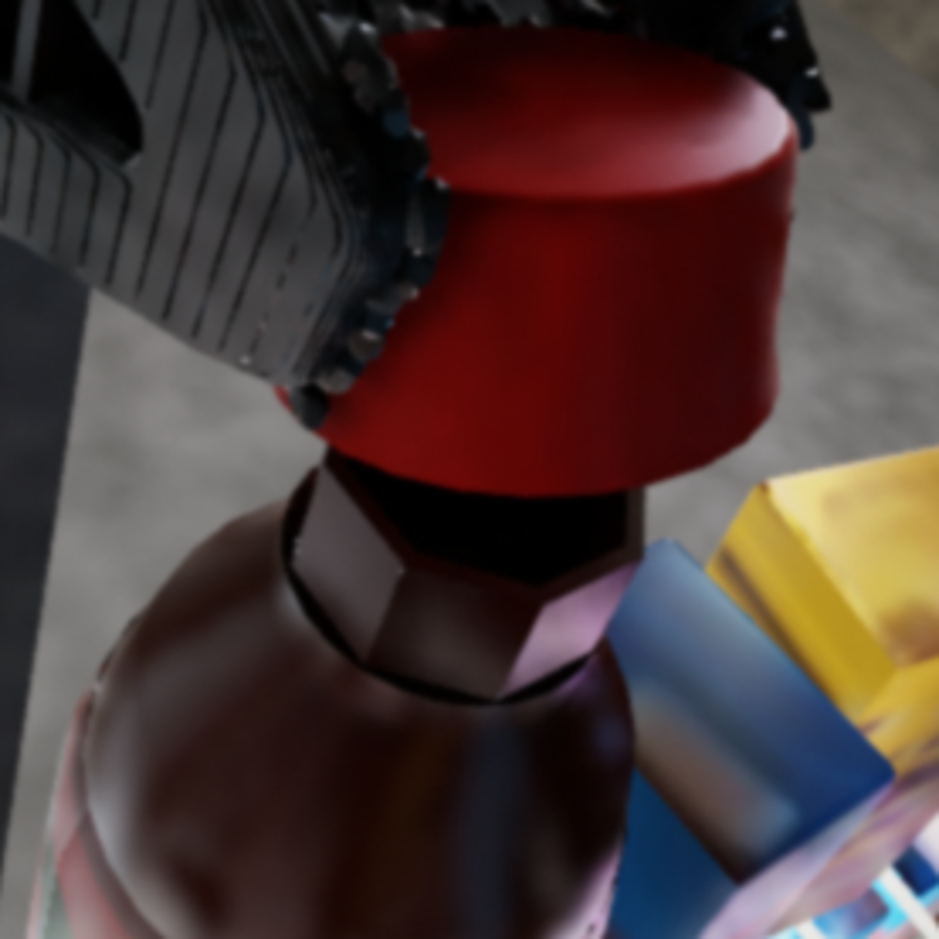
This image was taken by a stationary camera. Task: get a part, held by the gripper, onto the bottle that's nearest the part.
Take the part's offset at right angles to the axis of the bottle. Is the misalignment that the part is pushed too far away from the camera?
No
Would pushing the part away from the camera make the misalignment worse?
No
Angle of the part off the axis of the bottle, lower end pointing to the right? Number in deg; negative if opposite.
+17
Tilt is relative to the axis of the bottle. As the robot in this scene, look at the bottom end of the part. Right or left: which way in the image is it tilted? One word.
right
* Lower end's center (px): (523,348)
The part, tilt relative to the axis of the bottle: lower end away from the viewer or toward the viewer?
Toward
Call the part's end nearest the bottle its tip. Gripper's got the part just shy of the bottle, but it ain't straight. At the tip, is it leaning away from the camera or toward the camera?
Toward
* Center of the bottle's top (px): (496,465)
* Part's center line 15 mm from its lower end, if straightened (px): (607,147)
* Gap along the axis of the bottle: 1.59 cm
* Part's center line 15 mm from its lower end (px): (536,113)
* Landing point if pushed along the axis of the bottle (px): (451,519)
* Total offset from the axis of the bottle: 0.68 cm
